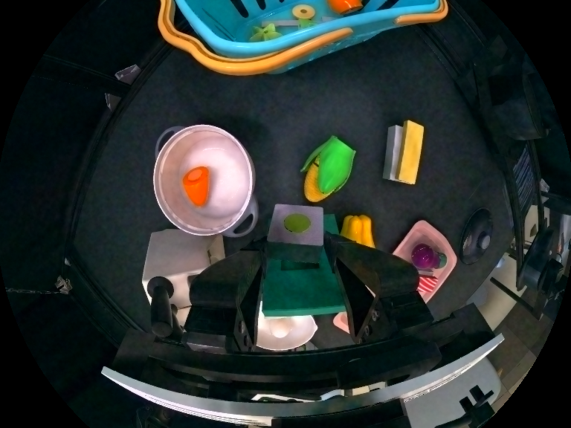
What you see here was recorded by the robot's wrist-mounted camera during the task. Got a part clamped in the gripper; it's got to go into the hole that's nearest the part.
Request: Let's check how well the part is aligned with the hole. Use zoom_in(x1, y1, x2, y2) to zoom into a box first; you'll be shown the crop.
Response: zoom_in(240, 200, 360, 320)
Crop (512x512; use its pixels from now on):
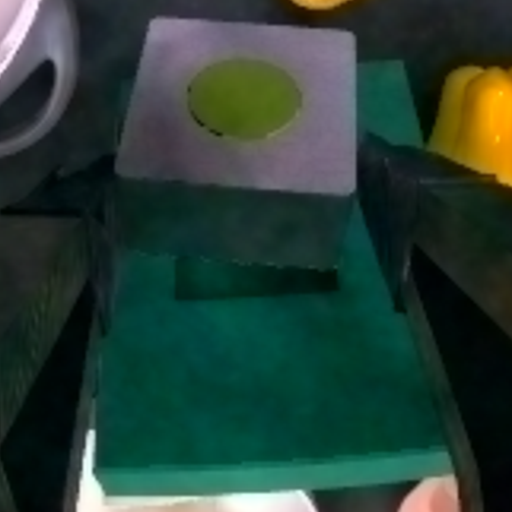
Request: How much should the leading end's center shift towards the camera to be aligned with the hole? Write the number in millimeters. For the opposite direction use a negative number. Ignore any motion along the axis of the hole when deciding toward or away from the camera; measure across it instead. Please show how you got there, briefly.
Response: Leading end at (240, 178), hole at (252, 225)
Gap along the axis ≈ 35.0 mm
Pushed straight in, it lands at (248, 281)
Its miss has a component of 55.8 px towards the camera
Scale that way ≈ 3.77 px/mm
Offset = 55.8 / 3.77 = 14.8 mm
Answer: -14.8
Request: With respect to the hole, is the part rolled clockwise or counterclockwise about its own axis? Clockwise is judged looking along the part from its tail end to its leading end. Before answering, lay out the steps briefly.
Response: Across its leading end, its midline runs from (140, 169) to (342, 186)
Matched to the hole, that would run from (138, 179) to (341, 175)
So it's rolled about 8° clockwise
Answer: clockwise
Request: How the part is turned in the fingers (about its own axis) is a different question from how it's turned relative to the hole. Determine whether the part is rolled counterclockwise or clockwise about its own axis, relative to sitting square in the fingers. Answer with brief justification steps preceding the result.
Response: Across its leading end, its midline runs from (140, 169) to (342, 186)
Square in the fingers, that would run from (138, 181) to (341, 174)
So it's rolled about 9° clockwise
Answer: clockwise
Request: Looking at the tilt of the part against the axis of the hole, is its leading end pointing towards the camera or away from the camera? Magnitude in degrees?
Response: away, 1°
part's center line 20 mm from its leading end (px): (243, 102)
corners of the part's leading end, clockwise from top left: (155, 97), (343, 111), (340, 272), (122, 253)
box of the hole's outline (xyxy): [167, 155, 346, 301]
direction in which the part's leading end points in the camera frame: [0.02, 0.73, 0.69]
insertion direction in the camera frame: [0.09, 0.73, 0.68]
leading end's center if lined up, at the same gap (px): (245, 118)
